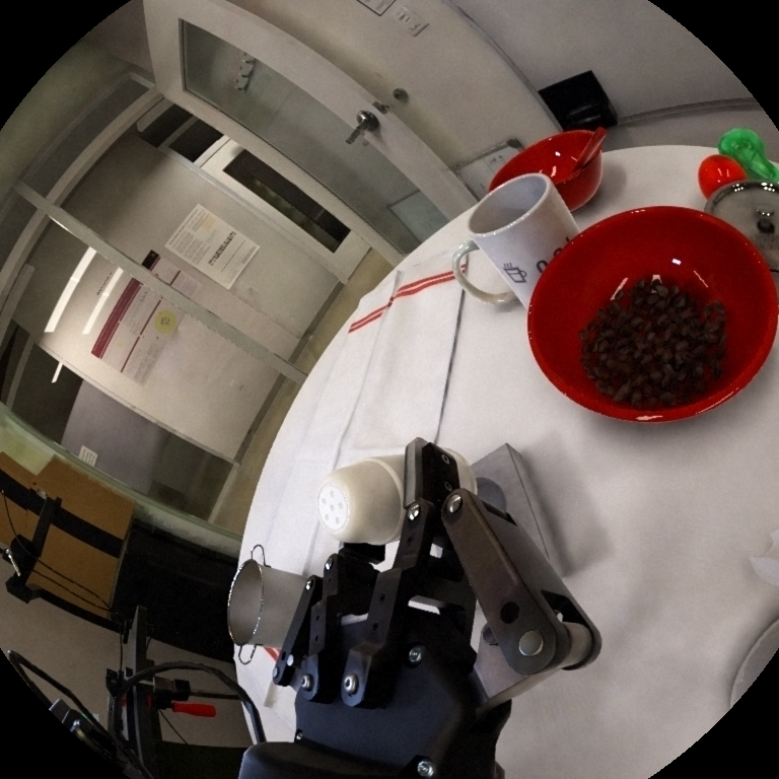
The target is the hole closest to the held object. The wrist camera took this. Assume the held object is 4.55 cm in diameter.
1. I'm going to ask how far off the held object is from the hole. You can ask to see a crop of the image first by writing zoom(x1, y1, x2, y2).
zoom(280, 310, 620, 650)
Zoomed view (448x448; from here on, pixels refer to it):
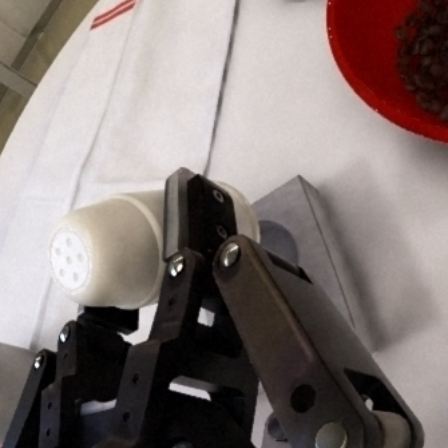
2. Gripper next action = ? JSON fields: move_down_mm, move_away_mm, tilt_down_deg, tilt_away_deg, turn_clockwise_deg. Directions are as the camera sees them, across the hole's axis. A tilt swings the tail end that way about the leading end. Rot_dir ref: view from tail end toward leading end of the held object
{"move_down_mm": 5.2, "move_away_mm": 3.7, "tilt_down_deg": -20, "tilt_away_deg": 14, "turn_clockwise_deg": 0}
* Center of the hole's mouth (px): (254, 266)
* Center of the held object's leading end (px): (211, 234)
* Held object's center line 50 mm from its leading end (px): (125, 250)
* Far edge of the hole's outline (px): (220, 251)
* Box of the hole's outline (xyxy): [215, 220, 298, 314]
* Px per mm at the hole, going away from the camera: 1.6
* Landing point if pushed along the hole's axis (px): (264, 259)
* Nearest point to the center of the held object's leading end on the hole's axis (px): (199, 243)
